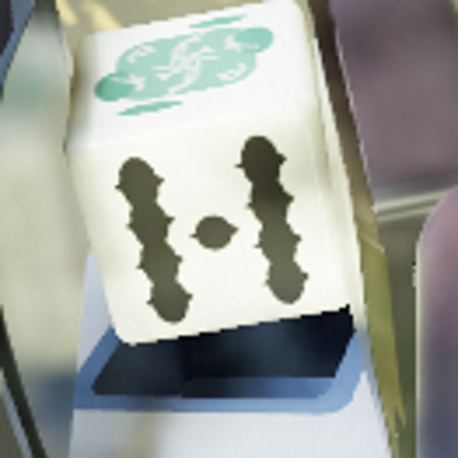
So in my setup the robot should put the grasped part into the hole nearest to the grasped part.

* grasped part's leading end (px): (233, 265)
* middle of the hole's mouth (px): (238, 330)
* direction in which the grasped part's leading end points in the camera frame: [0.18, 0.83, 0.52]
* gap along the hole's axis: 5 mm
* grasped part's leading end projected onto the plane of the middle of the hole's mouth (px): (246, 330)
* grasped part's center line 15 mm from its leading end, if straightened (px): (192, 64)
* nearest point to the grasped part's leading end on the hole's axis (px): (225, 265)
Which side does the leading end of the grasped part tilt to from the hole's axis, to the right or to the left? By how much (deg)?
right, 1°
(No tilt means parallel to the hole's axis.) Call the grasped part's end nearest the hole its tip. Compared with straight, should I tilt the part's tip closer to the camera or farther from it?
Closer to the camera.
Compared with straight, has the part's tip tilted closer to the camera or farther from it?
Farther from the camera.
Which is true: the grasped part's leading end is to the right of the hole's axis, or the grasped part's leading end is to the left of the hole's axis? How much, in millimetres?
right, 1 mm
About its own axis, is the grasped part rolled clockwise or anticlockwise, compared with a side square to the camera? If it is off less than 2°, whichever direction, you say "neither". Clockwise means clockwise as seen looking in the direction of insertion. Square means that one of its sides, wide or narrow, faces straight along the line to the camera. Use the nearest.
clockwise
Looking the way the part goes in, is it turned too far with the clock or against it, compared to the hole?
Against it
